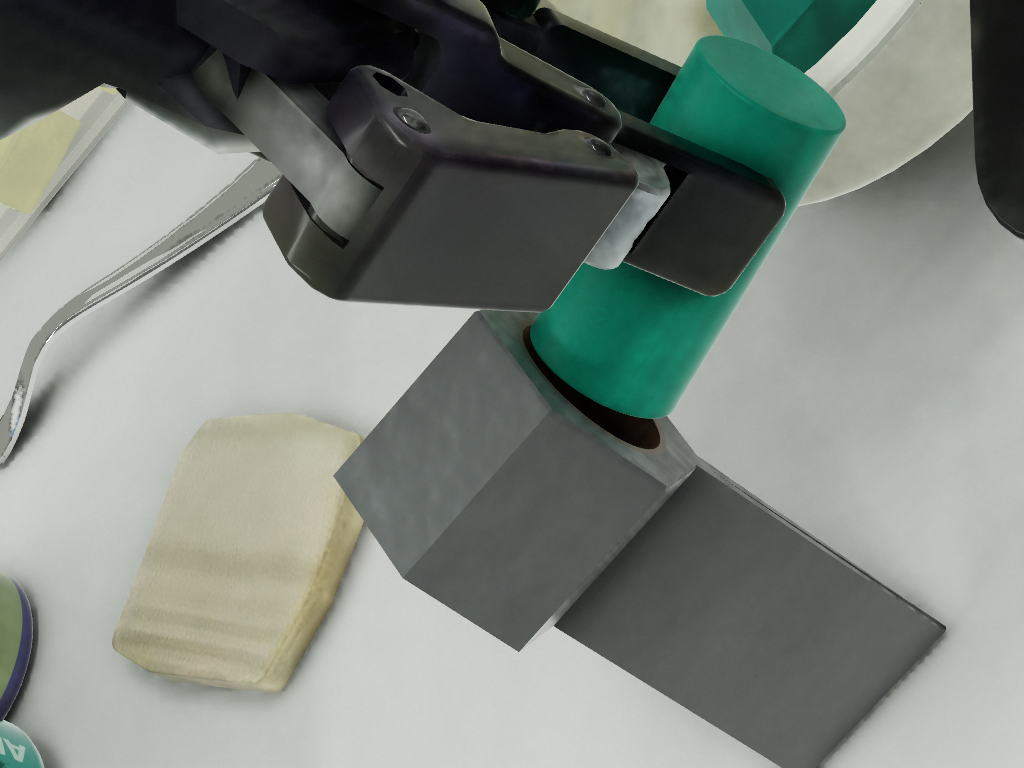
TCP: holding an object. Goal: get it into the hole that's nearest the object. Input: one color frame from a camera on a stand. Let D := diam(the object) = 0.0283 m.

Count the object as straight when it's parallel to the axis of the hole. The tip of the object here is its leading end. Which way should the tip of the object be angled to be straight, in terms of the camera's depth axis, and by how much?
Toward the camera, 7°

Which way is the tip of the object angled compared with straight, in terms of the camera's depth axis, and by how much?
Away from the camera, 7°

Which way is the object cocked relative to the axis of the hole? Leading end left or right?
Right

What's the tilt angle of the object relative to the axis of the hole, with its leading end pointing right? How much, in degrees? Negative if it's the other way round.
+10

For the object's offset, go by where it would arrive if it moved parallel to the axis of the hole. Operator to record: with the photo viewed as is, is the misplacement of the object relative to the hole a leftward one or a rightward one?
Leftward

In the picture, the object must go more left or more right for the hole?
More right

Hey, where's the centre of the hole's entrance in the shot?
(591, 386)

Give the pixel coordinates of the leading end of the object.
(602, 369)

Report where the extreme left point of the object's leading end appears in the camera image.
(532, 324)

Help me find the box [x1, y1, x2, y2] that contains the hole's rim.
[522, 325, 660, 449]

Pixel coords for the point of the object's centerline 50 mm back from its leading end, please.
(744, 129)

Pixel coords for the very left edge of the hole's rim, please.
(524, 327)

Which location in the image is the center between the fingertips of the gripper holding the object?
(721, 187)

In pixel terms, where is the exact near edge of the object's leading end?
(581, 395)

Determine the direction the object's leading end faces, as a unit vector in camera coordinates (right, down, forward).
[-0.46, 0.79, 0.40]

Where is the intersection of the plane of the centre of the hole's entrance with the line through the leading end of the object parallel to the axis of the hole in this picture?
(588, 384)

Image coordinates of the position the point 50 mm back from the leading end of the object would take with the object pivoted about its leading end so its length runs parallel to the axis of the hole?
(792, 153)
